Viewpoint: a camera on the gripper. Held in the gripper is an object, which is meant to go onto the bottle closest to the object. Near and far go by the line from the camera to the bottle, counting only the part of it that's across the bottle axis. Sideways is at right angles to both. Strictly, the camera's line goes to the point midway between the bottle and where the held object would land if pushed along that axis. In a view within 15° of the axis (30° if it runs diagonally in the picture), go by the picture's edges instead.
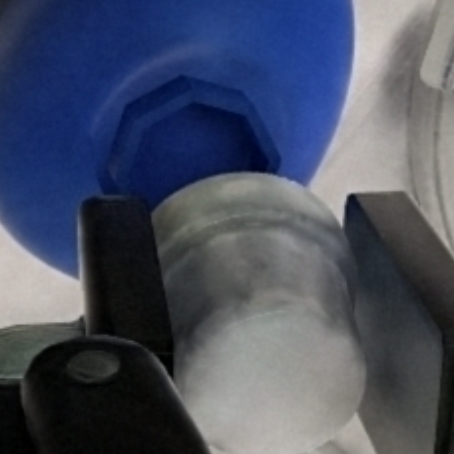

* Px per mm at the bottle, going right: 8.7
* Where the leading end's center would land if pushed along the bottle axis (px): (217, 234)
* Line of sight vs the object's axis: 31 deg
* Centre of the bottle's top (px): (198, 171)
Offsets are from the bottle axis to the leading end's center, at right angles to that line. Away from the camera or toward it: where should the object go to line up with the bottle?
Toward it
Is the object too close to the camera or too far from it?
Too far
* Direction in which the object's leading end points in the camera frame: [0.00, -0.47, 0.88]
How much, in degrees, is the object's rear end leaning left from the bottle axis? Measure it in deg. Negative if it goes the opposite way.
+7
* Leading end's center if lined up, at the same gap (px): (216, 200)
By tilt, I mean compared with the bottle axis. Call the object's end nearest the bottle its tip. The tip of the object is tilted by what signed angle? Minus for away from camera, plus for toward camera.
+5°
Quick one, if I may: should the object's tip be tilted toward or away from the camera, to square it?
Away
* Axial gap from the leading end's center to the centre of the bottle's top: 10 mm
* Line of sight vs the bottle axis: 22 deg
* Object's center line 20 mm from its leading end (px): (267, 366)
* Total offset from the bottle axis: 8 mm
